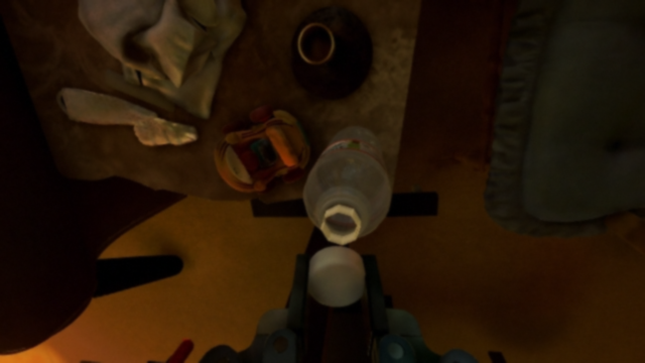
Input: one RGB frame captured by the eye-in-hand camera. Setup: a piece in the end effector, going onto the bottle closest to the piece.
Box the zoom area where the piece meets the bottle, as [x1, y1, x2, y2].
[260, 190, 410, 340]
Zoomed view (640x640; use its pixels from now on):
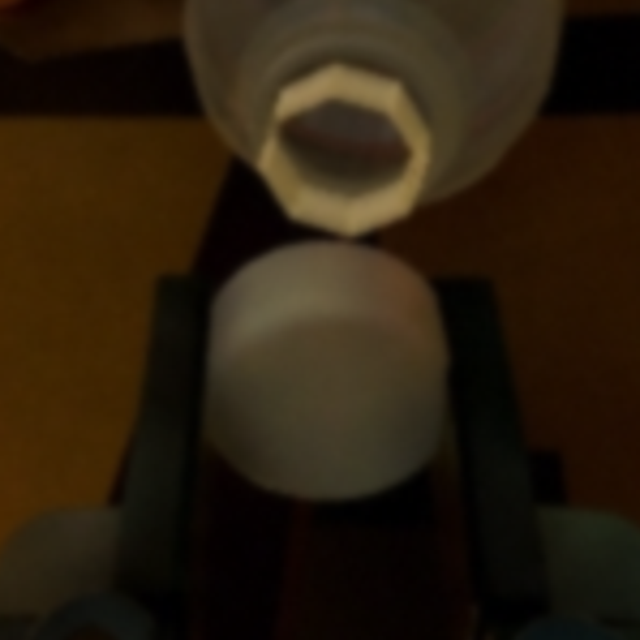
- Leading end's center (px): (325, 341)
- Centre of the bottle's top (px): (341, 164)
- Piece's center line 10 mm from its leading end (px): (328, 405)
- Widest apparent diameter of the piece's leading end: 244 px
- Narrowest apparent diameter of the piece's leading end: 194 px
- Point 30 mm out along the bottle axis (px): (314, 306)
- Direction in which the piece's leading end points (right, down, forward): [0.02, -0.37, 0.93]
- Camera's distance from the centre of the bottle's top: 14.9 cm
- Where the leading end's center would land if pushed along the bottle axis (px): (345, 219)
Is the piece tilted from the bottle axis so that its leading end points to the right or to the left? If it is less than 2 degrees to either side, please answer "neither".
Left
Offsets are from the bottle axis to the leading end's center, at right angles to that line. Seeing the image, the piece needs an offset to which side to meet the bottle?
The left
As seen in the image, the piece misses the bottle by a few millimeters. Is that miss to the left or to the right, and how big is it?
To the right, 1.9 mm
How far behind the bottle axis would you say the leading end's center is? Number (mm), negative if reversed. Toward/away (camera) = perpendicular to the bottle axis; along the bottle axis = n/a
8.5
